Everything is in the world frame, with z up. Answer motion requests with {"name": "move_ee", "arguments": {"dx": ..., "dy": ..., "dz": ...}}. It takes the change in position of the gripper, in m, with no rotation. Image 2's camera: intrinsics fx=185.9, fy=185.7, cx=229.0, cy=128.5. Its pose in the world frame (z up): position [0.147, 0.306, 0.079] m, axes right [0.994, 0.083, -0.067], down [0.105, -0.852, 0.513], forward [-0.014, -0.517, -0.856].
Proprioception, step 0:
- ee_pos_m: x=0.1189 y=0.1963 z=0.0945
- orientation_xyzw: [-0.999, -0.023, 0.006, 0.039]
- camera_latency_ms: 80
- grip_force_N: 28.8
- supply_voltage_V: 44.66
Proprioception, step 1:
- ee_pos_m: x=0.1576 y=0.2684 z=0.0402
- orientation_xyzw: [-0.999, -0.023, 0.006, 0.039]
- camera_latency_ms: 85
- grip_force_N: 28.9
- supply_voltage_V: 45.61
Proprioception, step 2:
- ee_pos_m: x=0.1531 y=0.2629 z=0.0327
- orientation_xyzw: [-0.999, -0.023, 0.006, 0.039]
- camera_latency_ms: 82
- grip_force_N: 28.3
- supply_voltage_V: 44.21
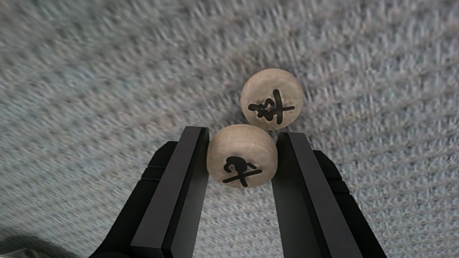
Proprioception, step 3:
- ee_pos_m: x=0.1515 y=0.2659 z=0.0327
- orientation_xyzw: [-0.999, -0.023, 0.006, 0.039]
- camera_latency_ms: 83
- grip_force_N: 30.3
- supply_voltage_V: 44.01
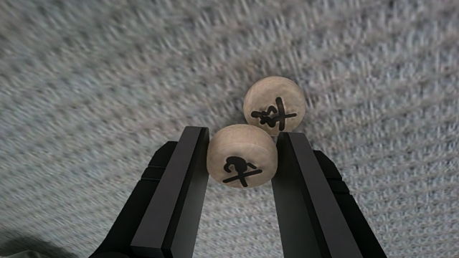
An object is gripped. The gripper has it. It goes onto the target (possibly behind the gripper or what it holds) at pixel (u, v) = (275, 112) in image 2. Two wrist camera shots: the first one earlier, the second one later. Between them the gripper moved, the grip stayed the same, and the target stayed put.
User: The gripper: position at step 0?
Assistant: x=0.1189 y=0.1963 z=0.0945

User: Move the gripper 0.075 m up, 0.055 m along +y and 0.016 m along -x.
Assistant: {"name": "move_ee", "arguments": {"dx": -0.0160, "dy": 0.0550, "dz": 0.0750}}

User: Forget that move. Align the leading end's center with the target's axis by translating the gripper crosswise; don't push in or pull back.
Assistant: {"name": "move_ee", "arguments": {"dx": 0.0120, "dy": 0.0103, "dz": 0.0000}}
